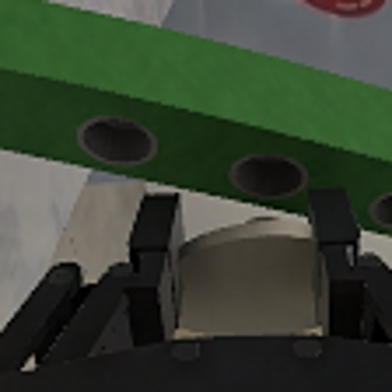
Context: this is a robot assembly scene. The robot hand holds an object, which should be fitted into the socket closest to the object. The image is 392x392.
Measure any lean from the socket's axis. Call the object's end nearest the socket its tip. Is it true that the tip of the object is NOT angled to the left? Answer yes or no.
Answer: no
